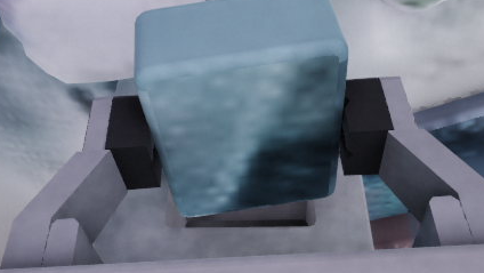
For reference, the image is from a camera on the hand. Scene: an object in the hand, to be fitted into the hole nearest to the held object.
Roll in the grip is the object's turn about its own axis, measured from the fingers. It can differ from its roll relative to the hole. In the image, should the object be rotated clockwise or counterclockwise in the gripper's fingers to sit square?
clockwise

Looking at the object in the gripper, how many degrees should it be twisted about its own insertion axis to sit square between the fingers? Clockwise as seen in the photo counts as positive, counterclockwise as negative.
4.9°

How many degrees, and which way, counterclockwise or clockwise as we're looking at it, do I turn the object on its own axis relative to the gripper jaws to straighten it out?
4.9 degrees clockwise

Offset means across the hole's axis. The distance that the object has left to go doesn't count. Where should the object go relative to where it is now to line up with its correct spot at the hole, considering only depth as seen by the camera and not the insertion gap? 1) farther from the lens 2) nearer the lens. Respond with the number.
1

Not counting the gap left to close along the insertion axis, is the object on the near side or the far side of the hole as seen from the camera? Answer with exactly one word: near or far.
near

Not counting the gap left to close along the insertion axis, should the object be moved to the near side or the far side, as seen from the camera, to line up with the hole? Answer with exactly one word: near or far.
far

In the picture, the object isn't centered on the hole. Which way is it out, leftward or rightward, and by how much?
Rightward, 4.5 mm

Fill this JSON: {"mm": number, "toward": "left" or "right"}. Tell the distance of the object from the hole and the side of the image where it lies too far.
{"mm": 4.5, "toward": "right"}

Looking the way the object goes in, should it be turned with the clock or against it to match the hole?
With it
